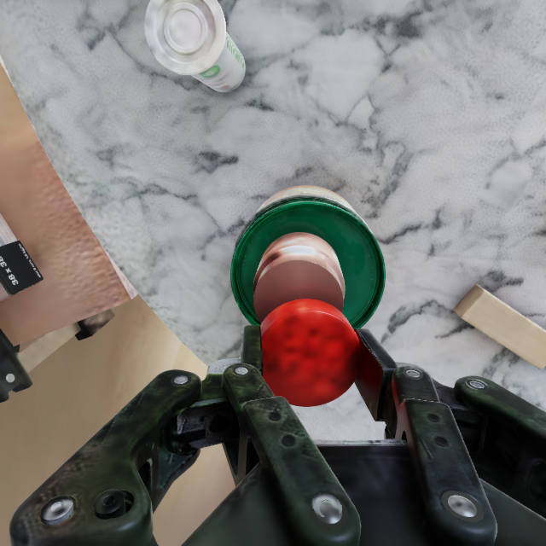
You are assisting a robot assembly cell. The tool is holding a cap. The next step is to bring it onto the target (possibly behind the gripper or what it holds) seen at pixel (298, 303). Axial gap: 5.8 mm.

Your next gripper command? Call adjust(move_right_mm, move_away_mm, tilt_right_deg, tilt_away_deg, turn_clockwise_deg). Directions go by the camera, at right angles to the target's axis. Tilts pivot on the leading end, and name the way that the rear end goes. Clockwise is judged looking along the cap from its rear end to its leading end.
adjust(-3.2, -17.8, -7, 3, 0)
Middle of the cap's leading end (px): (304, 345)
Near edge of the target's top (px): (298, 259)
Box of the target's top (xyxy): [253, 259, 343, 343]
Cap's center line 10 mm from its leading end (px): (307, 356)
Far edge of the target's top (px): (297, 343)
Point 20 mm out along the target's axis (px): (297, 323)
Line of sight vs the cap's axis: 27 degrees
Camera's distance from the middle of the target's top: 17.0 cm
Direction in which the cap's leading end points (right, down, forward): [-0.05, -0.26, 0.96]
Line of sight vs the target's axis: 23 degrees
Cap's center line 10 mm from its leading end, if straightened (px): (304, 357)
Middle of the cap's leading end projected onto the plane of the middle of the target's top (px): (304, 339)
